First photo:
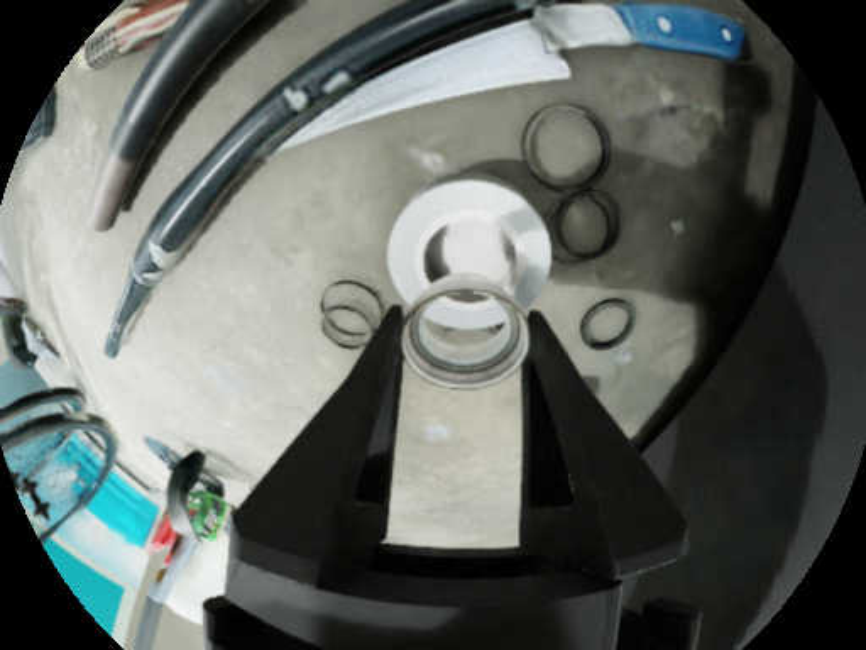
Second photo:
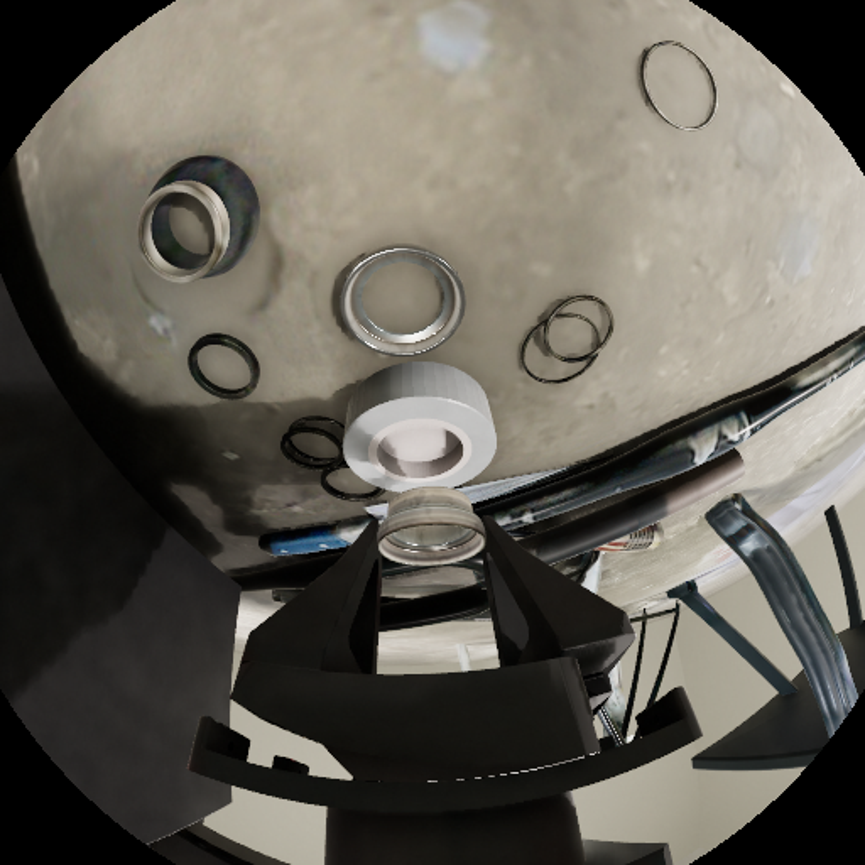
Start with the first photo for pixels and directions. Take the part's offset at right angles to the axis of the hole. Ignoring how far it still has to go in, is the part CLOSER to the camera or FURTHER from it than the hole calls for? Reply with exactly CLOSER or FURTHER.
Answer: FURTHER

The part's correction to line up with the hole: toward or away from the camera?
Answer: Toward

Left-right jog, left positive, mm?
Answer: -3.0 mm

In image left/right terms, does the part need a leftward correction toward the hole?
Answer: No
